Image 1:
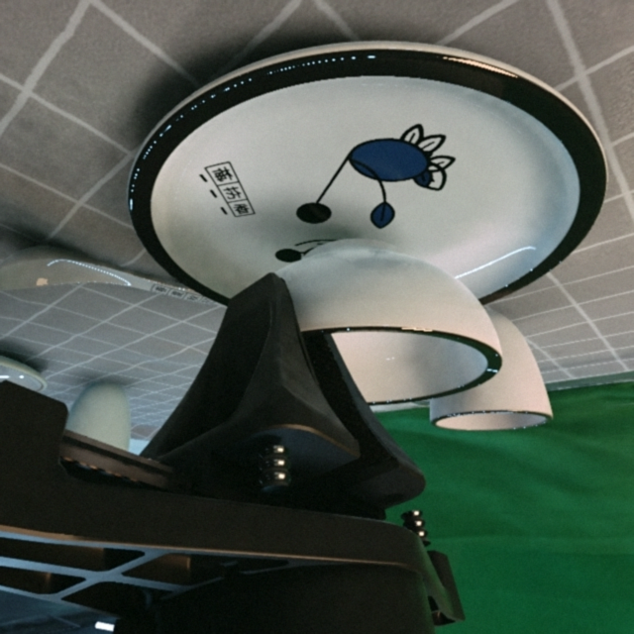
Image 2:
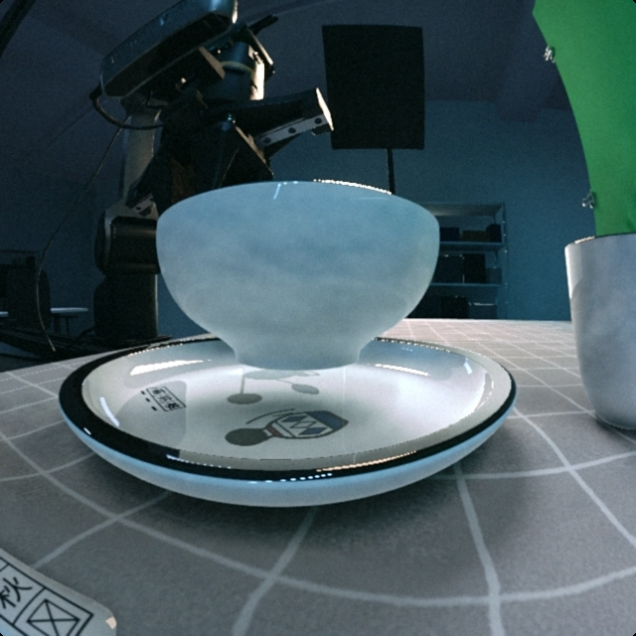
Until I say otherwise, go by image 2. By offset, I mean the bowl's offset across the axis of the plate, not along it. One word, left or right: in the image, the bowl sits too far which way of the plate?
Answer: right
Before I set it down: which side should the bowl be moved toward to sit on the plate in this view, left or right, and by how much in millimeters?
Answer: Left, 5.6 millimeters
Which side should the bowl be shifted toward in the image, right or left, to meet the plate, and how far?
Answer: Left, 5.6 mm
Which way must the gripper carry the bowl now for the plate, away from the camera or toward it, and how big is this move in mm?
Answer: Away from the camera, 9.9 mm.
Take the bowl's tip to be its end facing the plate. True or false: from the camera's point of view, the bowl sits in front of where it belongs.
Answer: True
